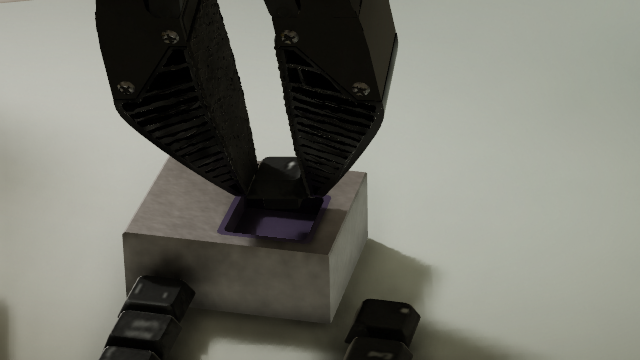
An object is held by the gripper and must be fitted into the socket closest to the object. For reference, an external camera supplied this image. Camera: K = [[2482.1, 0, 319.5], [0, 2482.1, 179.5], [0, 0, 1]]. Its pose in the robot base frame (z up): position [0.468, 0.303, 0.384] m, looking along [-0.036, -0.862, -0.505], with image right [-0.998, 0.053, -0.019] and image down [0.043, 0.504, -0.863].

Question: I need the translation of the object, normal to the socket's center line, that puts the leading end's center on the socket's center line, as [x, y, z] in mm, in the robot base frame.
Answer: [3.1, 2.0, 0.0]

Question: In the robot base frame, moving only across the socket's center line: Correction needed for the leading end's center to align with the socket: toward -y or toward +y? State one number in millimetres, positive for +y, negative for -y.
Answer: 2.0

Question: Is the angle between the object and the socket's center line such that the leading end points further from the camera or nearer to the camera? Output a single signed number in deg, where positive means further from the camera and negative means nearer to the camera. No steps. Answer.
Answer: -2

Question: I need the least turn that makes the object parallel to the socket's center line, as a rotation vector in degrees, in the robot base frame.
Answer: [-3, -5, 0]

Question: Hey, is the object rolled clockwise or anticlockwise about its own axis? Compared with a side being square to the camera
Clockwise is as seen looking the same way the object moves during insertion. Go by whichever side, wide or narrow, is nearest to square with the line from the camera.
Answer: clockwise

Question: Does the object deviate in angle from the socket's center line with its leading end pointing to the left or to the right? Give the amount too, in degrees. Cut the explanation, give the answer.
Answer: right, 5°

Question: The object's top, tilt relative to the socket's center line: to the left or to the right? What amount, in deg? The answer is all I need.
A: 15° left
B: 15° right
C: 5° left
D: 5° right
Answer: C

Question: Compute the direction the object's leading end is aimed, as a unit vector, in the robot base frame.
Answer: [-0.09, 0.04, -1.00]

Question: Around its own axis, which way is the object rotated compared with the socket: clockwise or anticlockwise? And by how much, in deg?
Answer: anticlockwise, 2°

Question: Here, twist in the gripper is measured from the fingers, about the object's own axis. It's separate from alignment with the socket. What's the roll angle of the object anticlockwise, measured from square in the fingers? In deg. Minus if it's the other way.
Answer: 0

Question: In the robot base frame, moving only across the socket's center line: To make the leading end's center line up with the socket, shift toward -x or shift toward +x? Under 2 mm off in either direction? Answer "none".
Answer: +x

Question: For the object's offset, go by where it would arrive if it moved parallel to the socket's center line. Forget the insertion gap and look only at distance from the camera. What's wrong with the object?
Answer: Too far from the camera.

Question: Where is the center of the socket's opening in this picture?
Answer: (274, 214)

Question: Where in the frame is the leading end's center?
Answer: (285, 200)

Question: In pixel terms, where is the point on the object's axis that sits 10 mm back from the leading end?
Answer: (281, 168)

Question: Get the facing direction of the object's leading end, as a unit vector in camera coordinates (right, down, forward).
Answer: [0.11, 0.88, 0.47]

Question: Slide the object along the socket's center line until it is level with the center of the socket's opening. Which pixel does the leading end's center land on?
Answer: (285, 210)
